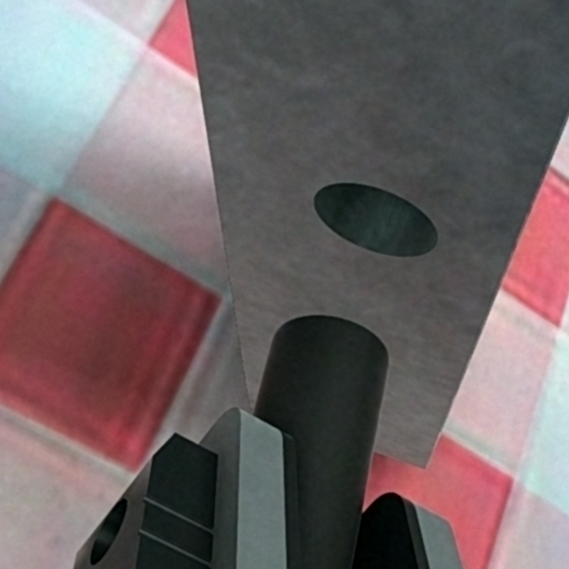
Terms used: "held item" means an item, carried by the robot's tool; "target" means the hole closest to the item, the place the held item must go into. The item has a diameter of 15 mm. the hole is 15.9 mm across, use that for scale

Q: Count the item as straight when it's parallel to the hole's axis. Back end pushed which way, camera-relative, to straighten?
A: Away from the camera.
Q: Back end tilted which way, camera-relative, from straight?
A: Toward the camera.
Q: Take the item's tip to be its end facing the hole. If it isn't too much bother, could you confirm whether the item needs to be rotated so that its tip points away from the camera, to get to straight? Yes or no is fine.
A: No
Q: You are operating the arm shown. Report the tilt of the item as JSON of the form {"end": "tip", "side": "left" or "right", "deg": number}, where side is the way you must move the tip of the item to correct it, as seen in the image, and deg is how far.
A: {"end": "tip", "side": "right", "deg": 7}
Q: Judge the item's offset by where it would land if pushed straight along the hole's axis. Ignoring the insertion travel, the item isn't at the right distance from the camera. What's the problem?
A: It's too far from the camera.
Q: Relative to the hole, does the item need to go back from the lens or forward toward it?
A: Forward toward the lens, 10.3 mm.
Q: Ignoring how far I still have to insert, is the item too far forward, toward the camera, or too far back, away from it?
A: It's too far back.
